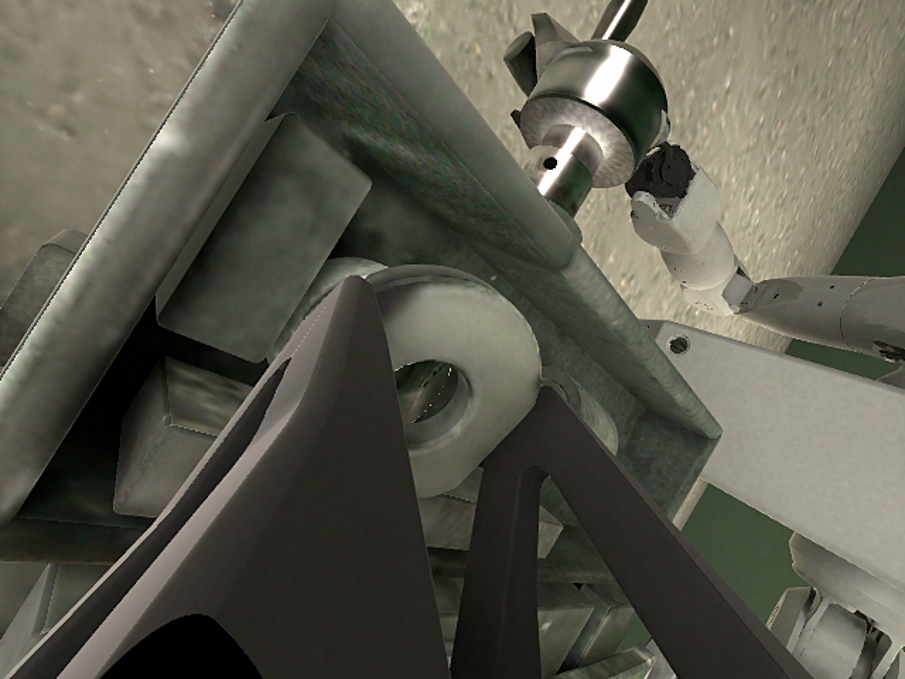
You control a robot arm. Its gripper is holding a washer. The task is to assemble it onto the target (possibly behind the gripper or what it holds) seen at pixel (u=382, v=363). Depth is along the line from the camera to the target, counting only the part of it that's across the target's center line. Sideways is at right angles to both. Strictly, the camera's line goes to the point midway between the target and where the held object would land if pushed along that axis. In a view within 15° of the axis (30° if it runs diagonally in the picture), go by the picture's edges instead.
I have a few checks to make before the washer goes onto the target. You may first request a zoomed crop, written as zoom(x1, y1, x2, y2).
zoom(100, 160, 560, 620)
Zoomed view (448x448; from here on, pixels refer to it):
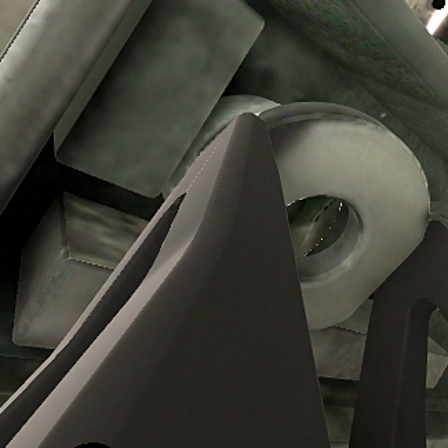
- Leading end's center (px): x=304, y=218
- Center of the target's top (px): x=274, y=198
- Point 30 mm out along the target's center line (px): x=351, y=263
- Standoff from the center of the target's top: 0.0164 m
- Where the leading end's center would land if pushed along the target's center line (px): x=268, y=188
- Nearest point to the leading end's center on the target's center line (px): x=311, y=229

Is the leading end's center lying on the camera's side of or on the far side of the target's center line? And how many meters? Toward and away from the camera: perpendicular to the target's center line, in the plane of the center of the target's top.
0.0030 m to the camera's side

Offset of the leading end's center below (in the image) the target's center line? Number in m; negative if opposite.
-0.0008

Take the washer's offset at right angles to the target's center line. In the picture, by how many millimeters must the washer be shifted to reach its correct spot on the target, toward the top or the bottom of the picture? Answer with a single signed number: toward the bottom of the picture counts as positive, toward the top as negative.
+0.8 mm

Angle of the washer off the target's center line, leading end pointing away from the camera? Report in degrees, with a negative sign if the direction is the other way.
7

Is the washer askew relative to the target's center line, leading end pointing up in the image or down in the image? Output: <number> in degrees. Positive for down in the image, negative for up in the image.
-16

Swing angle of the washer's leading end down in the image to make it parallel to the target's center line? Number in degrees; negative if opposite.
16
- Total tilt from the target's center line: 17 degrees
